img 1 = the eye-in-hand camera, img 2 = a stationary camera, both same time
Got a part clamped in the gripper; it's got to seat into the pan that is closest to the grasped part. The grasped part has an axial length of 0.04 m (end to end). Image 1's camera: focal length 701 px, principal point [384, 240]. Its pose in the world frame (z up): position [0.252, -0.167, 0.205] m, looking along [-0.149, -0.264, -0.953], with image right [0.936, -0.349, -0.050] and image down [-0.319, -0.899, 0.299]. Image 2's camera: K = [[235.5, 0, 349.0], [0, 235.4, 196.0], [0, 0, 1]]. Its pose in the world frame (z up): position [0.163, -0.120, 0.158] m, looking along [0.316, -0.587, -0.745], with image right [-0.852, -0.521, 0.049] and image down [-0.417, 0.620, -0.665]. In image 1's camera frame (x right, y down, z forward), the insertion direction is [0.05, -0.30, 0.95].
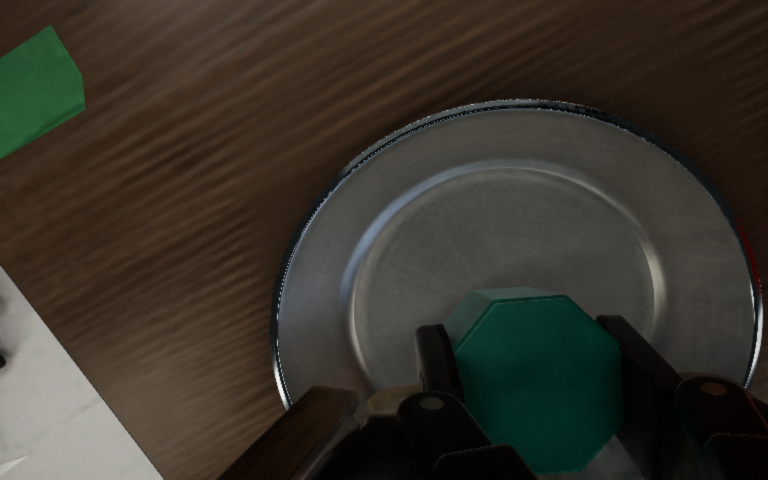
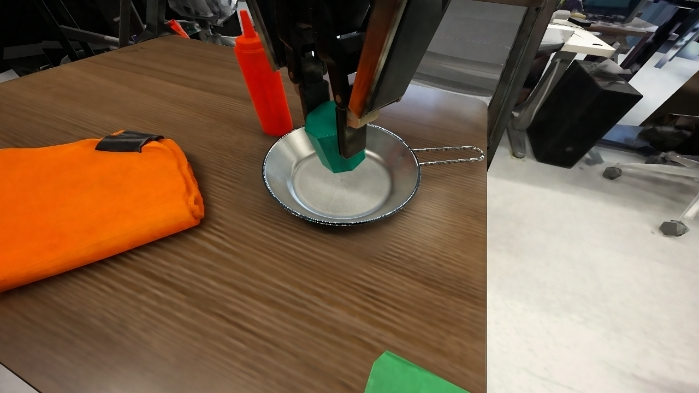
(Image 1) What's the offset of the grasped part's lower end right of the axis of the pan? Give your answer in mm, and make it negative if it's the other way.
-2.2
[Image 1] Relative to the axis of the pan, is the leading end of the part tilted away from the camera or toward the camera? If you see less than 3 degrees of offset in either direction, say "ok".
Away
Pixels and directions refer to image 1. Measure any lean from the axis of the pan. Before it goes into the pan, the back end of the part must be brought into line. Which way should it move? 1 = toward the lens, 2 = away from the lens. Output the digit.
2
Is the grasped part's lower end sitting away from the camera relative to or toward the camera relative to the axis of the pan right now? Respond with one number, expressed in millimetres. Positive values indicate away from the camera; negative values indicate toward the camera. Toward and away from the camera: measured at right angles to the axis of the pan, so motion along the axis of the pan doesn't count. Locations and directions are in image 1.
-1.1
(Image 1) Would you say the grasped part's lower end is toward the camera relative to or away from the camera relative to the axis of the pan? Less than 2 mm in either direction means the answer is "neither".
neither
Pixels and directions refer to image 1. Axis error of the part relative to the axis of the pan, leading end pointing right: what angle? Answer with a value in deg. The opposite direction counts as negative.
-8
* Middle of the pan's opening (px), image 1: [510, 344]
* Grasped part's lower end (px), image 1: [505, 357]
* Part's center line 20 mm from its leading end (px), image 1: [520, 370]
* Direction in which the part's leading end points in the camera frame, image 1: [-0.01, 0.02, 1.00]
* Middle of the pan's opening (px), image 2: [342, 161]
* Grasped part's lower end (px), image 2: [344, 154]
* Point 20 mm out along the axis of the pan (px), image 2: [343, 142]
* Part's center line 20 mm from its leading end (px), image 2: [337, 137]
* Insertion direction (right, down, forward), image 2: [-0.05, 0.67, 0.75]
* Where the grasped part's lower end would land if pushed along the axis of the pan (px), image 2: [343, 162]
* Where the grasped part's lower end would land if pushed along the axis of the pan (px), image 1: [501, 343]
